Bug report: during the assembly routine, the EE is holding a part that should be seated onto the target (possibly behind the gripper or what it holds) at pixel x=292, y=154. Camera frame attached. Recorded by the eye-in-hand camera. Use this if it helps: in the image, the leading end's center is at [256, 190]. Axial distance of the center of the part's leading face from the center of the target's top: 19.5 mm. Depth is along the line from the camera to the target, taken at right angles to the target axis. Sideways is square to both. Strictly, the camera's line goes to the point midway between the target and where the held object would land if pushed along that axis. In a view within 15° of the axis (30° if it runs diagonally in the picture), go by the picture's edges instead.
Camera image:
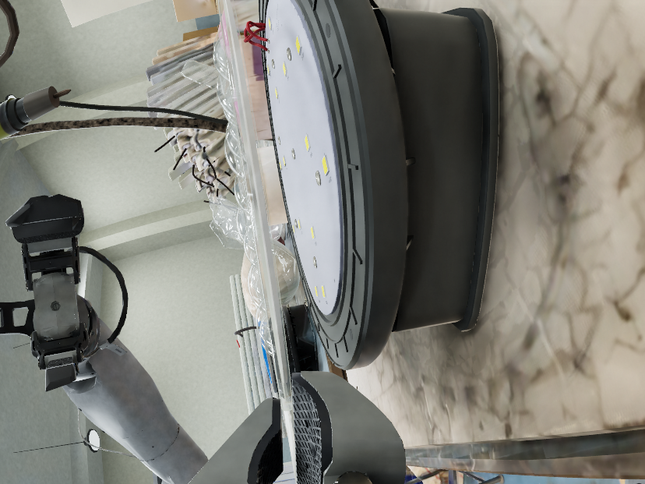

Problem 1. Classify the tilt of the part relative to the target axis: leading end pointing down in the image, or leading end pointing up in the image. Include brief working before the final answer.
Leading end at [256, 190]
10 mm back along its center line: [234, 194]
If it were straight, that would be at [234, 194]
The difference has a component of 0.6 px up in the image
At about 2.11 px/mm, that's 0.6 / 2.11 = 0.3 mm
Its tail end leans asin(0.3 / 10) = 2° that way, so its leading end points down in the image
So: down
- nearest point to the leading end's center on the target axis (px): [250, 160]
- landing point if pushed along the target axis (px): [298, 183]
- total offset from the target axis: 14.8 mm
